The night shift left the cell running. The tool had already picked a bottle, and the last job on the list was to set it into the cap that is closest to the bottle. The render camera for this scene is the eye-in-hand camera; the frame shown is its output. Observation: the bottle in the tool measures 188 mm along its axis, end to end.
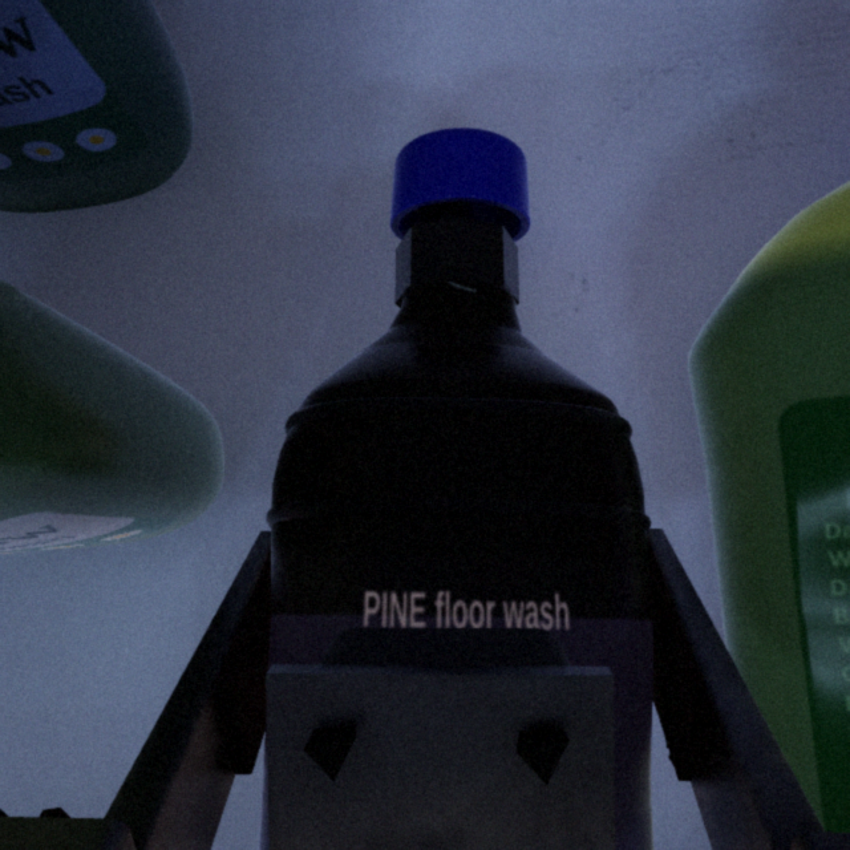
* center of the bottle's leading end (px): x=456, y=247
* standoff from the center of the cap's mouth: 7.0 mm
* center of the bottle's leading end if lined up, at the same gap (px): x=459, y=256

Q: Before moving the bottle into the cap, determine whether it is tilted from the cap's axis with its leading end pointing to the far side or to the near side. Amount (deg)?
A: far side, 7.5°

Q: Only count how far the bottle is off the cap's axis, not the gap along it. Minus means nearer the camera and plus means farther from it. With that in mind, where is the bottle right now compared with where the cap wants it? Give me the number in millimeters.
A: -5.4 mm

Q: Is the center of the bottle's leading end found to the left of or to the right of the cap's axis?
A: left

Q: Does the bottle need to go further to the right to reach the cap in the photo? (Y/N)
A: Y

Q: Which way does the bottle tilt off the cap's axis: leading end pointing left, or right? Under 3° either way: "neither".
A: neither

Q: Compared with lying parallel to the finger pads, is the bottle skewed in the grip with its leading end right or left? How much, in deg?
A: right, 0.6°
